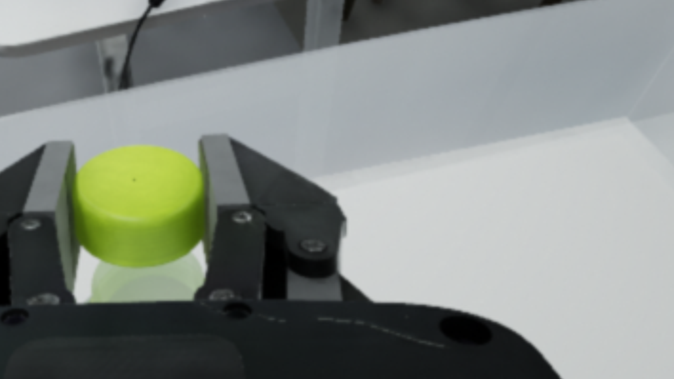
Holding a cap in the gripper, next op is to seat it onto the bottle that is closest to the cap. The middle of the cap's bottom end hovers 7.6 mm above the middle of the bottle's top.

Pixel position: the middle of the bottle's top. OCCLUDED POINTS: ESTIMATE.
(147, 283)
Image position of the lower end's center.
(140, 222)
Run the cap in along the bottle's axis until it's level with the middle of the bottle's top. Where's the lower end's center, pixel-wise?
(143, 241)
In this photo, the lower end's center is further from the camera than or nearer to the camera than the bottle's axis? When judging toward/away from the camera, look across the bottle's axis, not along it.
Further
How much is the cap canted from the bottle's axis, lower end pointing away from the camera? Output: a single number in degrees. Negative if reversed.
-15
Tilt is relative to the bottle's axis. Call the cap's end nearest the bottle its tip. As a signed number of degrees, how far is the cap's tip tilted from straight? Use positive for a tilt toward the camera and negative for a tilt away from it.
+15°
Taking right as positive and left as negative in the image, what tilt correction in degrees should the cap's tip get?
5°
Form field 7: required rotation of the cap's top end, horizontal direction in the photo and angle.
Left, 5°
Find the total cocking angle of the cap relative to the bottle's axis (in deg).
16
